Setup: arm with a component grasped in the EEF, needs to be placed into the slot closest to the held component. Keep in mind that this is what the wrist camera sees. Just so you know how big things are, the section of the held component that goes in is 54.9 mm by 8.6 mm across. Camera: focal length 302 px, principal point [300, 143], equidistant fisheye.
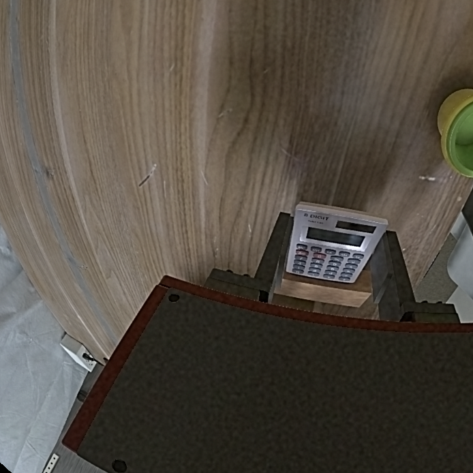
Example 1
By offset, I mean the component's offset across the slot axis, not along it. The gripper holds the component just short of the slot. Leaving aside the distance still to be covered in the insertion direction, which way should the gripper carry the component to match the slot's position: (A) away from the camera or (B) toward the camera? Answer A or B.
A
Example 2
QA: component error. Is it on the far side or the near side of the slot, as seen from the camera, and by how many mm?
Near side, 4.2 mm
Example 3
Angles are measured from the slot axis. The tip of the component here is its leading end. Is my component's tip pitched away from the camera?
No.
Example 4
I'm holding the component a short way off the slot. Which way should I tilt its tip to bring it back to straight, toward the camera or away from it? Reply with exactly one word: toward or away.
away
